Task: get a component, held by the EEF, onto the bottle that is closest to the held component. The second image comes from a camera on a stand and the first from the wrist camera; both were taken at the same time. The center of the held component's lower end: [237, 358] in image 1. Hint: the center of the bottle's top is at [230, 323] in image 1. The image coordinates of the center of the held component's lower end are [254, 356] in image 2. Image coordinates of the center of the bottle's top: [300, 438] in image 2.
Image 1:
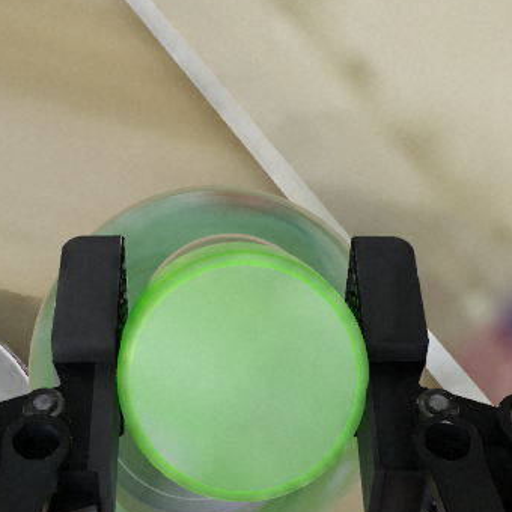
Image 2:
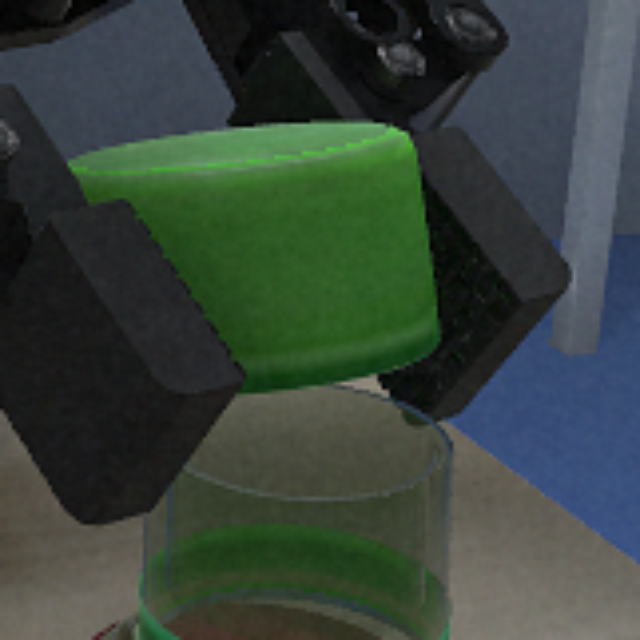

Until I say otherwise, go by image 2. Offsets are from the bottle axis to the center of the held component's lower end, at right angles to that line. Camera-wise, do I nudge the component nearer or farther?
nearer

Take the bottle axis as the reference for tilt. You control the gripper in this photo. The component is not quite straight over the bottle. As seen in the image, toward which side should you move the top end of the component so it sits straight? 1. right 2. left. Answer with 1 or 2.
1

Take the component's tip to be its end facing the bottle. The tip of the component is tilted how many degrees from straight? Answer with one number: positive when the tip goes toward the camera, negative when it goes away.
+11°

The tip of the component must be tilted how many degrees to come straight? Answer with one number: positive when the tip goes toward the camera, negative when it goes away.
-11°
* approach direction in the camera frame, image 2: [0.01, 0.92, 0.38]
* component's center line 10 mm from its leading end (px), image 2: [242, 238]
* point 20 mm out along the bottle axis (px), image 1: [236, 297]
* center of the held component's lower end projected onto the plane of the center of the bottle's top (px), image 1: [235, 363]
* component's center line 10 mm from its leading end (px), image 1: [238, 367]
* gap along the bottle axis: 6 mm
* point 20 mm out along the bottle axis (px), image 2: [316, 209]

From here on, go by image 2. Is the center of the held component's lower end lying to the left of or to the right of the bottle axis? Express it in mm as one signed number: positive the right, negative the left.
-4

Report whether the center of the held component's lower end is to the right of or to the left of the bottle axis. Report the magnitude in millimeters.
4 mm left
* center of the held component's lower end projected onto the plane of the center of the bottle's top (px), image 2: [250, 418]

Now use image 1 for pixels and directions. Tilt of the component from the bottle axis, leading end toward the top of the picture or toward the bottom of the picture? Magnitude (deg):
14° up
